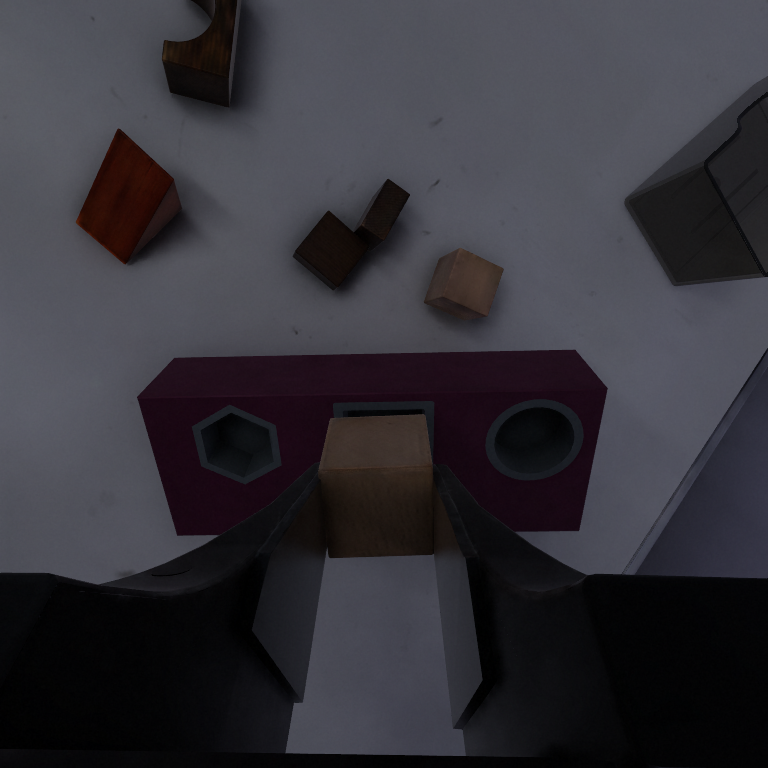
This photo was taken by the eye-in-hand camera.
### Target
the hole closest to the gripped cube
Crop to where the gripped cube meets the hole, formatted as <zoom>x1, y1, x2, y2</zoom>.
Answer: <zoom>200, 170, 550, 520</zoom>
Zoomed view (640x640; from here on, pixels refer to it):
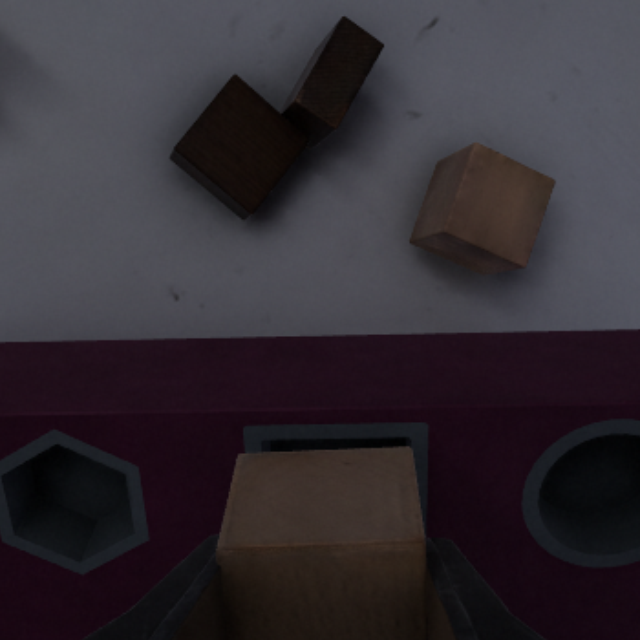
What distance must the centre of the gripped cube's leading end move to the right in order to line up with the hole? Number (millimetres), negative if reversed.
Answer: 1.6
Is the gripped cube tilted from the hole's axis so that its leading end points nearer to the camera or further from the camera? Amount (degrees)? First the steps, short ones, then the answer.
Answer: Leading end at (329, 522)
30 mm back along its center line: (325, 631)
If it were straight, that would be at (325, 638)
The difference has a component of 7.1 px nearer to the camera
At about 5.12 px/mm, that's 7.1 / 5.12 = 1.4 mm
Its rear end leans asin(1.4 / 30) = 3° that way, so its leading end points further from the camera
So: 3° further
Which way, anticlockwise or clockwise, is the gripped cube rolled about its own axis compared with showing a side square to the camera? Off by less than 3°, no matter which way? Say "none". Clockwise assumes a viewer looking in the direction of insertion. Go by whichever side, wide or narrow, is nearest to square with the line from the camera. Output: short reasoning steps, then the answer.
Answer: Across its leading end, its midline runs from (245, 525) to (413, 518)
Square to the camera, that would run from (244, 519) to (413, 524)
So it's rolled about 5° anticlockwise
So: Anticlockwise
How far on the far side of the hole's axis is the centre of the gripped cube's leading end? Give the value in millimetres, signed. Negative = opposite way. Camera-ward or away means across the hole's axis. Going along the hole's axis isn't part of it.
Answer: -15.3
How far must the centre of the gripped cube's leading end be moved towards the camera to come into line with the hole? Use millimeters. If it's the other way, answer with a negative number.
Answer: -15.3
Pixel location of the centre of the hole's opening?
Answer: (337, 500)
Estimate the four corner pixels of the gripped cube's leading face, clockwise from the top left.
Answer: (237, 451), (412, 444), (414, 587), (252, 593)
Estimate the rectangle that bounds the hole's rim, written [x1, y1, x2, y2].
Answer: [260, 437, 411, 559]
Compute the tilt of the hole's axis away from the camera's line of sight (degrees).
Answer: 34
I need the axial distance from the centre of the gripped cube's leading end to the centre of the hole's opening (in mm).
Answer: 29.6
